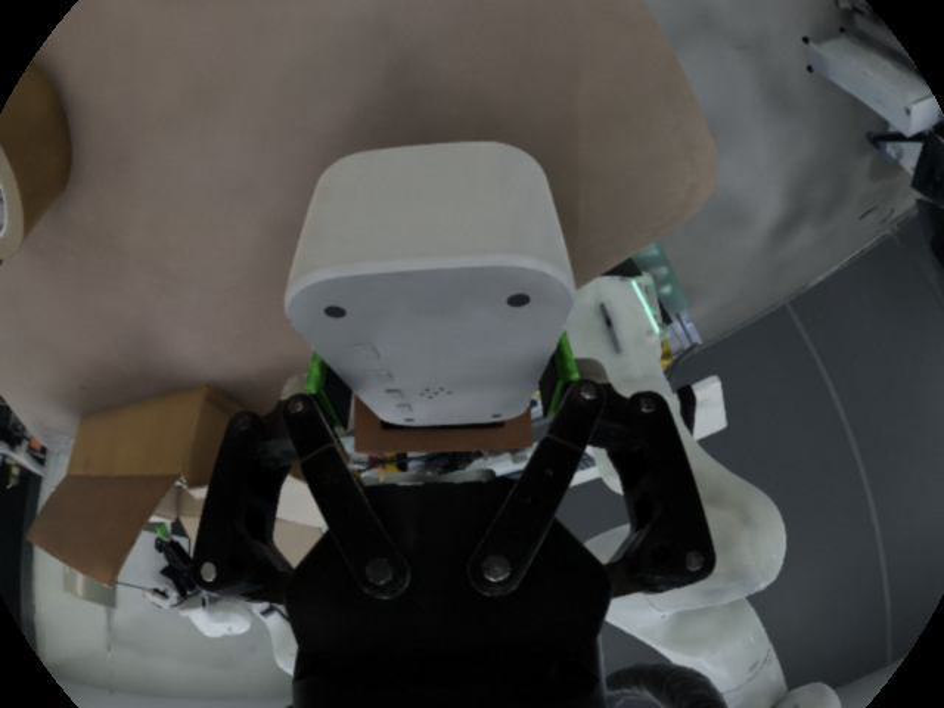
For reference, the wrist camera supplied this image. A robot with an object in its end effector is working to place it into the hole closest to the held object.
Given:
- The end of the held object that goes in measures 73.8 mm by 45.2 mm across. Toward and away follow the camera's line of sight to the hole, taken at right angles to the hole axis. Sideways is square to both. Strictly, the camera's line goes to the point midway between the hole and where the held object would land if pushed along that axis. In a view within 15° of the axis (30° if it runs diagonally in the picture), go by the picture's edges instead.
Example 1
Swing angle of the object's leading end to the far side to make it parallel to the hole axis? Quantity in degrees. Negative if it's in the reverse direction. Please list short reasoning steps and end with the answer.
Leading end at (452, 385)
50 mm back along its center line: (445, 347)
If it were straight, that would be at (482, 368)
The difference has a component of 17.9 px to the near side
At about 2.17 px/mm, that's 17.9 / 2.17 = 8.2 mm
Its tail end leans asin(8.2 / 50) = 9° that way, so its leading end points to the far side
Answer: -9
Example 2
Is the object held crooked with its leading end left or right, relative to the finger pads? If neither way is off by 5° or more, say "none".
none
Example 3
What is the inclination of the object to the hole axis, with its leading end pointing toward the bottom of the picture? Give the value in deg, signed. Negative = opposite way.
18
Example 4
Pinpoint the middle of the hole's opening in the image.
(444, 389)
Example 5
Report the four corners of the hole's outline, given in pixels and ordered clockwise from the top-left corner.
(381, 348), (501, 353), (505, 428), (380, 429)
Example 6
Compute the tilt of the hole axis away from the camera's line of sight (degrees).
16°
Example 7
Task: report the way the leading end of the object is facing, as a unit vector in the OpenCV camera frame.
[0.01, 0.41, 0.91]
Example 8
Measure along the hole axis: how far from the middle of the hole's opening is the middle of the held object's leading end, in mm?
Hard to tell at this size: roughly 0 to 21 mm. A closer look would help.
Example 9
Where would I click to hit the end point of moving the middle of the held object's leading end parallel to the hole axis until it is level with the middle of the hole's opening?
(446, 389)
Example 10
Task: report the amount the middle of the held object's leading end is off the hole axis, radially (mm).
1.0 mm
